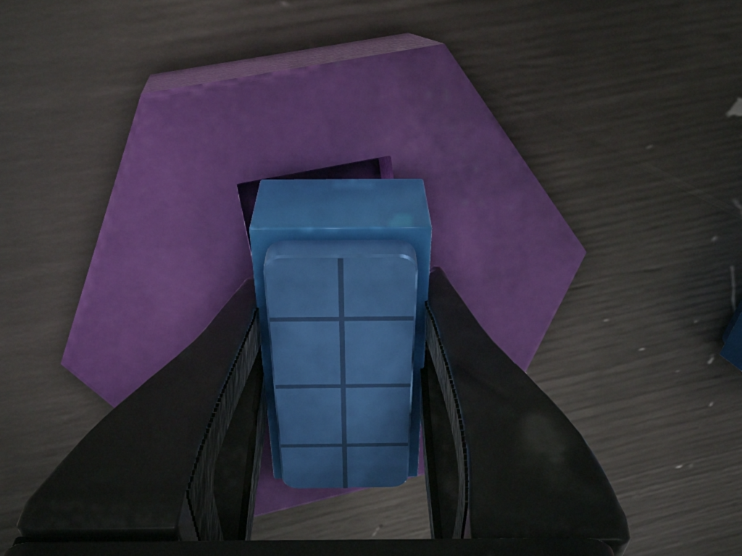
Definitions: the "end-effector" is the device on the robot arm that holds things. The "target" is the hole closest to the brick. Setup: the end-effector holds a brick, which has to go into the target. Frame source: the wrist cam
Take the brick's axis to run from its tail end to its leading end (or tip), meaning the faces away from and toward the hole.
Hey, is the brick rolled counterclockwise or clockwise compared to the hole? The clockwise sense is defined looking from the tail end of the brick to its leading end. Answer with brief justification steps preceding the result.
Across its leading end, its midline runs from [271, 311] to [417, 310]
Matched to the hole, that would run from [272, 318] to [416, 303]
So it's rolled about 7° clockwise
Answer: clockwise
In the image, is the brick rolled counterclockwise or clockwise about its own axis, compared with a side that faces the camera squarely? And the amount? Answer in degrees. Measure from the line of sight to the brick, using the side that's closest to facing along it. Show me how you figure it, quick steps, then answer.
Across its leading end, its midline runs from [271, 311] to [417, 310]
Square to the camera, that would run from [271, 309] to [416, 311]
So it's rolled about 1° counterclockwise
Answer: 1° counterclockwise
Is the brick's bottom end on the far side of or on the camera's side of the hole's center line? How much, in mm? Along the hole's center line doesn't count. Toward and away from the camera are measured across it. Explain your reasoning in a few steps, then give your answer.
Leading end at [344, 310], hole at [337, 306]
Gap along the axis ≈ 9.5 mm
Pushed straight in, it lands at [337, 293]
Its miss has a component of 11.7 px towards the camera
Scale that way ≈ 3.89 px/mm
Offset = 11.7 / 3.89 = 3.0 mm
Answer: 3.0 mm to the camera's side
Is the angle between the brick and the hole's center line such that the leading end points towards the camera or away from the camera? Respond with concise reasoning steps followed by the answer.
Leading end at [344, 310]
20 mm back along its center line: [343, 371]
If it were straight, that would be at [362, 353]
The difference has a component of 10.7 px away from the camera
At about 4.42 px/mm, that's 10.7 / 4.42 = 2.4 mm
Its tail end leans asin(2.4 / 20) = 7° that way, so its leading end points towards the camera
Answer: towards
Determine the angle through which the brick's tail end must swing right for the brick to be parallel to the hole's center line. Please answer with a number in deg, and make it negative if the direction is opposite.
14
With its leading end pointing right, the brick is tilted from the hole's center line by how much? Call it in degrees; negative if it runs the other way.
14
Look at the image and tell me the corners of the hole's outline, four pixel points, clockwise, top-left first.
[235, 184], [390, 155], [421, 407], [290, 439]
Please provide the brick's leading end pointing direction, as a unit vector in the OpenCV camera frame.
[-0.02, -0.55, 0.83]
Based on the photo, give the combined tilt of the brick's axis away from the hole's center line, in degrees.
15
